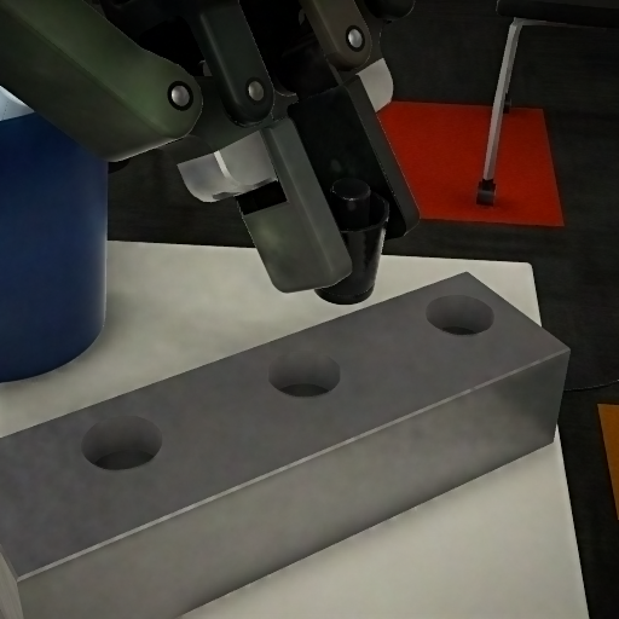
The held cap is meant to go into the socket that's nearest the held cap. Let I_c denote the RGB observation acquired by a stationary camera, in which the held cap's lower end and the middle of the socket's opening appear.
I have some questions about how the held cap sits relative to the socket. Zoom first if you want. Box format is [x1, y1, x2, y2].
[100, 90, 450, 440]
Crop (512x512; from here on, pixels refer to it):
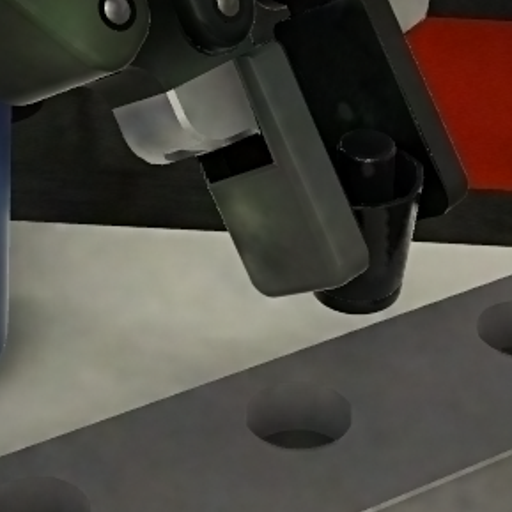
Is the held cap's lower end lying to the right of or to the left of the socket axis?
Right
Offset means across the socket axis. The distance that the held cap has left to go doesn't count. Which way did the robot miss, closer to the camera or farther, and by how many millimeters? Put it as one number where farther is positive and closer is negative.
+10 mm
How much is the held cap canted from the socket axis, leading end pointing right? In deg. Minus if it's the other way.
-2
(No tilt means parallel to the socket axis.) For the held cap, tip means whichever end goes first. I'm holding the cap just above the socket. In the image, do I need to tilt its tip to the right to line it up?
Yes
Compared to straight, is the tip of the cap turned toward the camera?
No
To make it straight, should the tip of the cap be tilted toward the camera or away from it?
The tip should be tilted 5° toward the camera.
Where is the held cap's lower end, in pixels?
(355, 286)
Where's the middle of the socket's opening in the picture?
(298, 414)
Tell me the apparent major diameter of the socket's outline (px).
108 px
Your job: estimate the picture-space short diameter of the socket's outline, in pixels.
67 px
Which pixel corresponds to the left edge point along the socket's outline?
(243, 412)
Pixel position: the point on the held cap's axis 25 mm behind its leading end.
(365, 160)
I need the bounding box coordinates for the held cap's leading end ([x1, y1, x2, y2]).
[309, 258, 401, 316]
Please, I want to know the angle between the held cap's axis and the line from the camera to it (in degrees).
51 degrees
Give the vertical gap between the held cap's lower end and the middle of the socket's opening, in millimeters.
19 mm
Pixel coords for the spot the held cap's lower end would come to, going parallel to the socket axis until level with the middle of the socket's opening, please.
(351, 380)
